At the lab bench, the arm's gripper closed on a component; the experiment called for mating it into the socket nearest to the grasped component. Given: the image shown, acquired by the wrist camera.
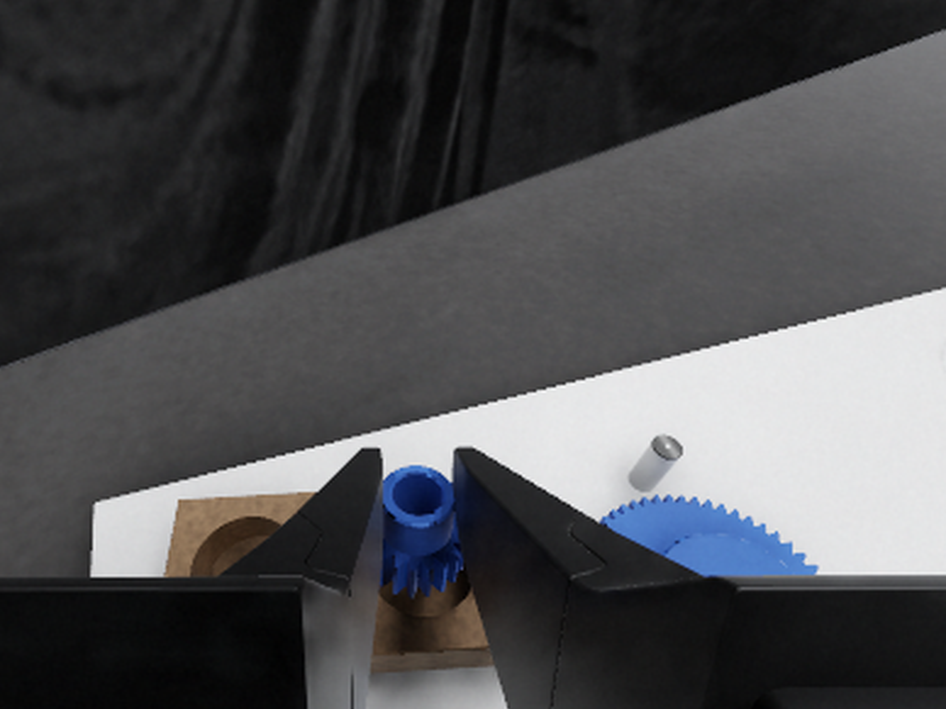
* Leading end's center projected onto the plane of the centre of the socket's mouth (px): [413, 555]
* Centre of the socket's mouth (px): [421, 558]
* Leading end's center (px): [413, 550]

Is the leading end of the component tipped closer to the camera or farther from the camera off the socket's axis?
Closer

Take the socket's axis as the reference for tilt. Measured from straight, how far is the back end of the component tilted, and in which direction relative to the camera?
12°, away from the camera

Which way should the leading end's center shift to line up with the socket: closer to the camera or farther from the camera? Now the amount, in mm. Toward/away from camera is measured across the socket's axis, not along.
Closer, 0.2 mm
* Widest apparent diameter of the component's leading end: 100 px
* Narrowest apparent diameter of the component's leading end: 87 px

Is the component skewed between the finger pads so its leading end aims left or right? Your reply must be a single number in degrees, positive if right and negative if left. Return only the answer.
0
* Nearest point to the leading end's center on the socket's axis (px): [422, 553]
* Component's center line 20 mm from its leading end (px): [417, 495]
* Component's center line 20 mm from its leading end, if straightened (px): [417, 513]
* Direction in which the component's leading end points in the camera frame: [0.02, 0.78, 0.62]
